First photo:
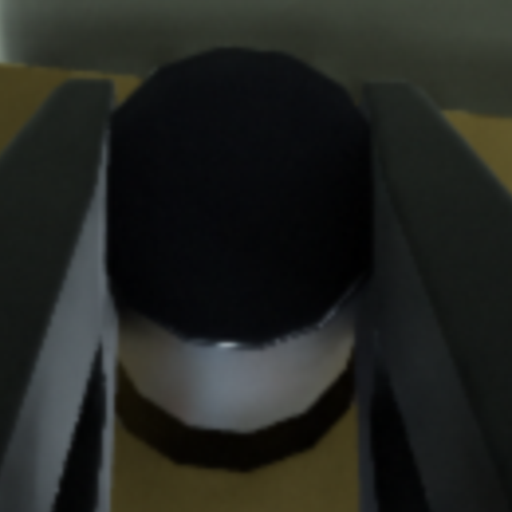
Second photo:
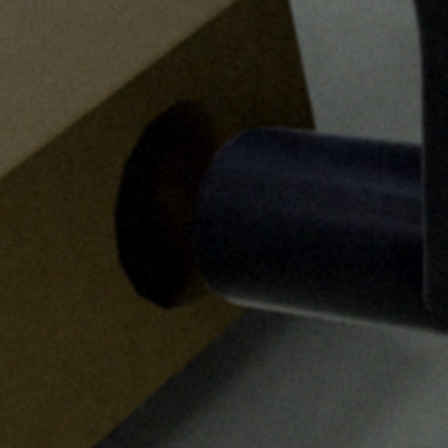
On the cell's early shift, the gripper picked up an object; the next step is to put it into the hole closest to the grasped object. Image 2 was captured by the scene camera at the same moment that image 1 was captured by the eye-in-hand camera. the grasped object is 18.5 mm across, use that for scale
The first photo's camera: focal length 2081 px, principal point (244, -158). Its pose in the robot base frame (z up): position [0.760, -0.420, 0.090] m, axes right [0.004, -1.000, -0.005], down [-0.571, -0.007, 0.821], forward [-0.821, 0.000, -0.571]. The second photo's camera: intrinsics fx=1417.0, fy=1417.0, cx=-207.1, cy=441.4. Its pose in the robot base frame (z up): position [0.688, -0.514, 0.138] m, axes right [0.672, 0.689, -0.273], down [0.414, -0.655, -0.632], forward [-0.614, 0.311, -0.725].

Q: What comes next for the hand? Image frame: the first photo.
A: It's lined up and straight, so slide it straight in.
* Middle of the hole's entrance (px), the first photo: (229, 313)
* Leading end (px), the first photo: (233, 299)
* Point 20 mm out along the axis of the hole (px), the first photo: (228, 278)
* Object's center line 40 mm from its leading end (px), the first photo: (238, 204)
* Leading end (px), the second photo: (248, 215)
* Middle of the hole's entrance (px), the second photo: (186, 205)
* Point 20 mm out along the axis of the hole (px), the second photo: (347, 225)
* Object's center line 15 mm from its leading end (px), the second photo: (376, 232)
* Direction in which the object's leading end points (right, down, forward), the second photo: [-0.57, -0.24, 0.79]
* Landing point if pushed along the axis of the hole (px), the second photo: (185, 207)
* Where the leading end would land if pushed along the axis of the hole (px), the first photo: (233, 313)
